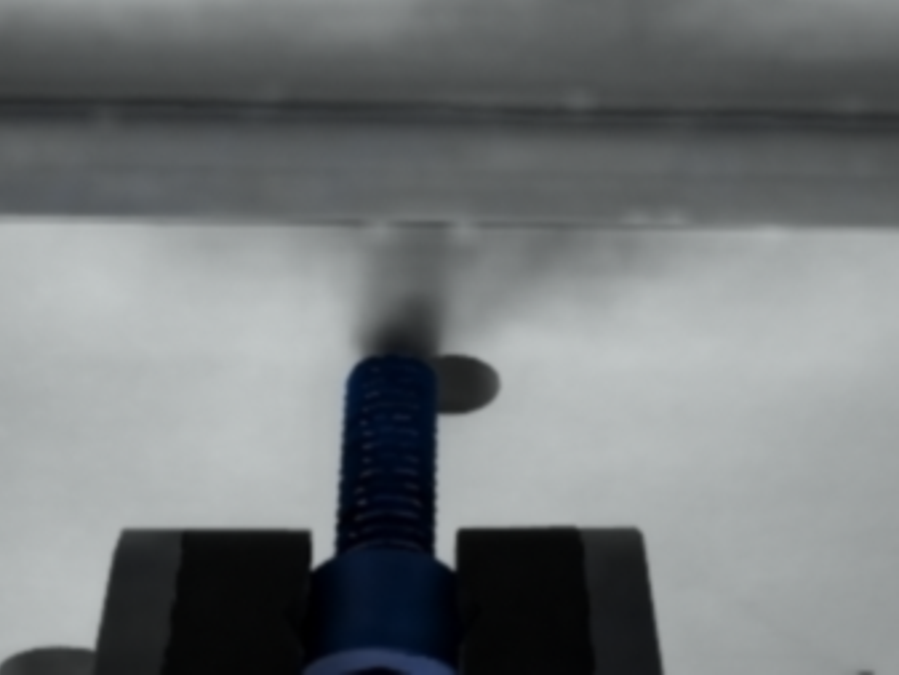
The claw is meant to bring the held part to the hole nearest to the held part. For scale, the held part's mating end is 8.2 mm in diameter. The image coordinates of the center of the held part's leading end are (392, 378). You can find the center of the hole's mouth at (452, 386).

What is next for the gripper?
Move the held part 5.5 mm to the right and 4.5 mm away from the viewer. Then slide it straight in.

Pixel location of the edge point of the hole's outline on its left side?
(403, 386)

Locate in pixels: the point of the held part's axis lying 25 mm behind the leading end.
(381, 646)

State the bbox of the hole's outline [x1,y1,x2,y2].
[404, 356, 499, 414]

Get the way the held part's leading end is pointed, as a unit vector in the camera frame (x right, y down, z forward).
[-0.02, -0.63, 0.77]

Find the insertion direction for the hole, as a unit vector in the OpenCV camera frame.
[-0.03, -0.64, 0.77]

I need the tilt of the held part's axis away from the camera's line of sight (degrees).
53.0°

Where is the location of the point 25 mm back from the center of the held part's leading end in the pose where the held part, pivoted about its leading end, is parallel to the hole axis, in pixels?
(384, 648)

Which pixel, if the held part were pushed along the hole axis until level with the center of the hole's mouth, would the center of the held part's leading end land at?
(392, 356)

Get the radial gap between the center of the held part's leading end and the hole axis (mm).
7.1 mm

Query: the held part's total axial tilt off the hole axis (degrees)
0.8°
